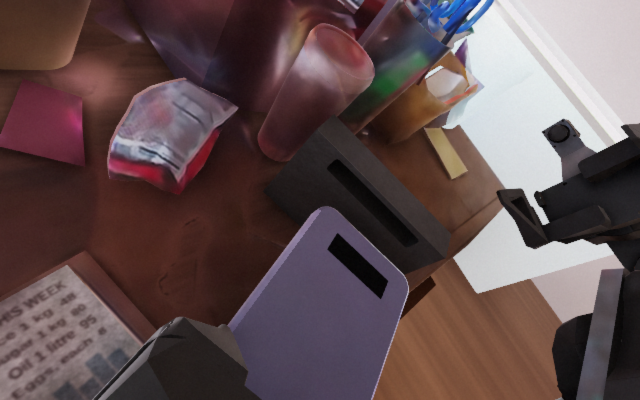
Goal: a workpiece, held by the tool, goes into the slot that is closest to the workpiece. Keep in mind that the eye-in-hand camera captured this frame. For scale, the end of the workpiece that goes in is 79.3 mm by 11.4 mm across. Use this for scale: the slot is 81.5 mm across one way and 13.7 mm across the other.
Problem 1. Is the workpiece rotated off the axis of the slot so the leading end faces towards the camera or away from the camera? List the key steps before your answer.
Leading end at [365, 243]
50 mm back along its center line: [332, 308]
If it were straight, that would be at [334, 305]
The difference has a component of 4.2 px away from the camera
At about 0.99 px/mm, that's 4.2 / 0.99 = 4.2 mm
Its back end leans asin(4.2 / 50) = 5° that way, so its leading end points towards the camera
So: Towards
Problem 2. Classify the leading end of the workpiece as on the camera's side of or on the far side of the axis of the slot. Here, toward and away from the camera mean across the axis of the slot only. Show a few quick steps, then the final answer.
Leading end at [365, 243], slot at [373, 204]
Gap along the axis ≈ 27.7 mm
Pushed straight in, it lands at [378, 218]
Its miss has a component of 9.6 px away from the camera
Scale that way ≈ 1.08 px/mm
Offset = 9.6 / 1.08 = 8.9 mm
So: Far side
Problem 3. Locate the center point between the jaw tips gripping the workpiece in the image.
[285, 393]
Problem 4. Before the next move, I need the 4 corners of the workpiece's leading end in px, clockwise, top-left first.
[323, 210], [332, 204], [407, 276], [396, 280]
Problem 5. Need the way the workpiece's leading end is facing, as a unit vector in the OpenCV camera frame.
[0.46, -0.60, 0.65]
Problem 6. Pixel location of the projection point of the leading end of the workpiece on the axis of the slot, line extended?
[359, 229]
